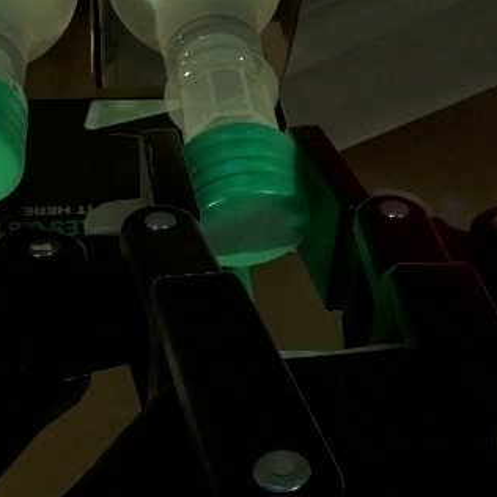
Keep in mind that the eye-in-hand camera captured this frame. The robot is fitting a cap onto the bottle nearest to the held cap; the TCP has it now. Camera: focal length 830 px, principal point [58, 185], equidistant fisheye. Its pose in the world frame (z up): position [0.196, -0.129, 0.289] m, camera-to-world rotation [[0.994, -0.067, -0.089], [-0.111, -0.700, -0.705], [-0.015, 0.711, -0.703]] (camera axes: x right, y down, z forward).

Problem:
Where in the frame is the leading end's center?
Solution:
[235, 162]

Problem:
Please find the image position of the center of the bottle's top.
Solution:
[232, 145]

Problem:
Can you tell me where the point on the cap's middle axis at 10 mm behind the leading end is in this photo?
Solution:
[241, 202]

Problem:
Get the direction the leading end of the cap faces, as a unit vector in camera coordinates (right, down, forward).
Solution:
[0.00, -0.79, 0.61]

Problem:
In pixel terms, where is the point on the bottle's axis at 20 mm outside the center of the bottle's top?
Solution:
[246, 217]

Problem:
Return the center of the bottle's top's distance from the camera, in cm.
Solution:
17.1 cm

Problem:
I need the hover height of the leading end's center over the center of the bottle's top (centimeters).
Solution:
0.47

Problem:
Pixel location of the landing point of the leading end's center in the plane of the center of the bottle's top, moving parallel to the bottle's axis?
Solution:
[231, 146]

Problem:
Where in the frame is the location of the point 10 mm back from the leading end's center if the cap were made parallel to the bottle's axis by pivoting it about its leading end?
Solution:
[241, 198]

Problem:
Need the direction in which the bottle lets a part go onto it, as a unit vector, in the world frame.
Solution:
[0.00, 0.00, -1.00]

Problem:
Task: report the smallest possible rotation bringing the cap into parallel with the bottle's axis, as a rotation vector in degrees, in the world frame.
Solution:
[-7, 0, 0]

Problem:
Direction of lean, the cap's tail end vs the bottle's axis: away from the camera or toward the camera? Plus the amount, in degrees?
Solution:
7° away

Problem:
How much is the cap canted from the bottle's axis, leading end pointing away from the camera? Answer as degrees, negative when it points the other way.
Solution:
-7

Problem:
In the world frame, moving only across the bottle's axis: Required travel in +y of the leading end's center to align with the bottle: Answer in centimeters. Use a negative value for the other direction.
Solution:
+0.02

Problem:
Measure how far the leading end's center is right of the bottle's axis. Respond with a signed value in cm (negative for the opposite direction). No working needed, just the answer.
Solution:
-0.01
